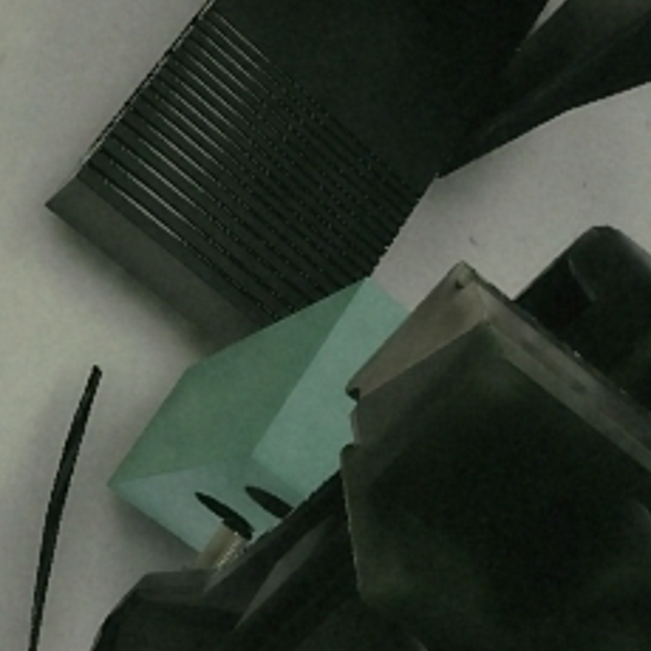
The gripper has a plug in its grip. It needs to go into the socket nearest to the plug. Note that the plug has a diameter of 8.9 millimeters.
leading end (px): (239, 526)
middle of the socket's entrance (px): (279, 509)
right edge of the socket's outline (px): (309, 528)
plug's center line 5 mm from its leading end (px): (221, 553)
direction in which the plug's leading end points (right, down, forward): [0.55, -0.83, 0.12]
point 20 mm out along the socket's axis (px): (210, 618)
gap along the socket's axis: 6 mm
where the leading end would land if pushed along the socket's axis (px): (259, 495)
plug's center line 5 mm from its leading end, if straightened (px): (222, 553)
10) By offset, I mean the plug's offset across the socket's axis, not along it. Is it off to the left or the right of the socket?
left
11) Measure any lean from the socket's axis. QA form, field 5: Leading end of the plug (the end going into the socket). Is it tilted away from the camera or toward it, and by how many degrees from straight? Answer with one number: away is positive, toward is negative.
-13°
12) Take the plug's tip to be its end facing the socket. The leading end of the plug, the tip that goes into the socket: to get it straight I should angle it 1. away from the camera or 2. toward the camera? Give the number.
1
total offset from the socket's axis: 4 mm
